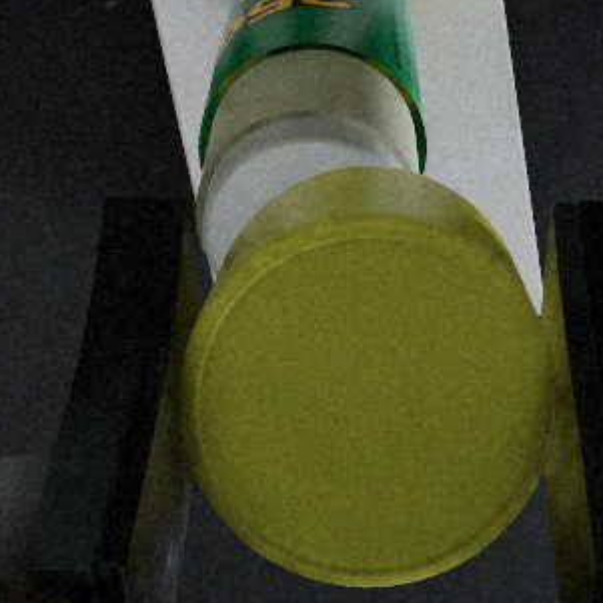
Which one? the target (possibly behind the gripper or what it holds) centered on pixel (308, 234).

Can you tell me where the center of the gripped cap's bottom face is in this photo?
(368, 320)
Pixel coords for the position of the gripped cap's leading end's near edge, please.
(372, 165)
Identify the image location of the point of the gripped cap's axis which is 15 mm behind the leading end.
(368, 360)
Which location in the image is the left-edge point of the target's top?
(199, 233)
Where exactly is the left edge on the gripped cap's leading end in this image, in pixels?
(211, 318)
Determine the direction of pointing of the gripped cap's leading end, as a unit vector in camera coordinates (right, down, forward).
[-0.02, -0.07, 1.00]
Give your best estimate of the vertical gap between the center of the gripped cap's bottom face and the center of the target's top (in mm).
29.4
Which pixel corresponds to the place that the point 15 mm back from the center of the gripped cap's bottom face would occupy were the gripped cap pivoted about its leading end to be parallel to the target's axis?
(370, 406)
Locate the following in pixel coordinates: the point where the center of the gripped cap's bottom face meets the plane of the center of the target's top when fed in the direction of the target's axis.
(365, 192)
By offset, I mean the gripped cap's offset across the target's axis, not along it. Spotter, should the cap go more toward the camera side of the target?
No
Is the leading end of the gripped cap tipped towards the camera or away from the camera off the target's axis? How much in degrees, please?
17° away
